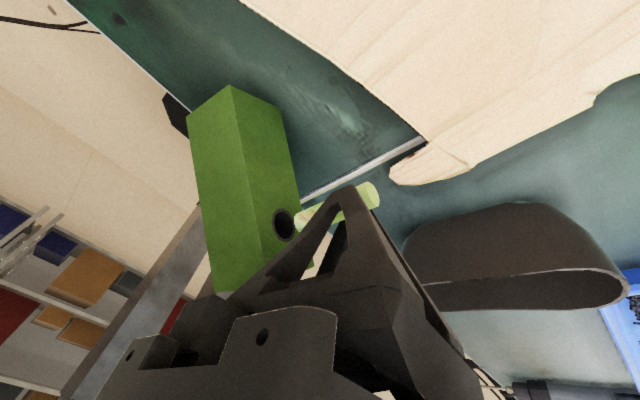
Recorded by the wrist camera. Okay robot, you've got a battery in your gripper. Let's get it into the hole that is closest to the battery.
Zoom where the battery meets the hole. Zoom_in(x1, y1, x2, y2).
zoom_in(260, 170, 360, 270)
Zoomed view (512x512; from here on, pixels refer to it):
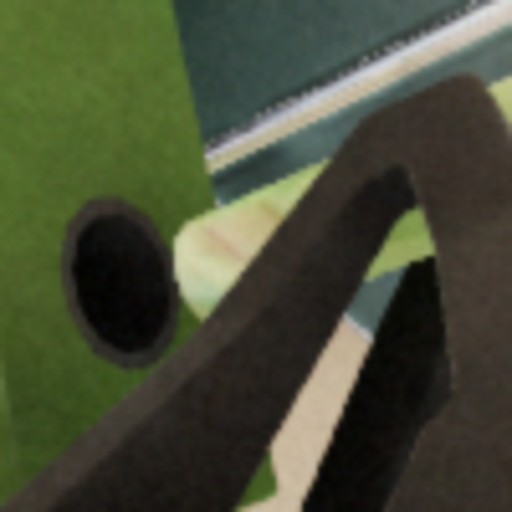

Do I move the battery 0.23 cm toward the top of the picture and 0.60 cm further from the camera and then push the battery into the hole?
Not yet. That move goes the wrong way. Swing the battery's rear end 6 degrees toward the bottom of the picture, pivoting on its leading end. Move the battery 0.23 cm toward the top of the picture and 0.60 cm nearer to the camera. Then push it straight in.
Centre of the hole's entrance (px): (123, 281)
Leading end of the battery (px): (206, 279)
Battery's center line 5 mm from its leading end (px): (238, 265)
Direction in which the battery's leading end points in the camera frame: [-0.80, 0.37, 0.48]
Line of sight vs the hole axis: 51 degrees
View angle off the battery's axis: 55 degrees
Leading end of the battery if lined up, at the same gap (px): (171, 268)
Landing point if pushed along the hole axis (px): (158, 292)
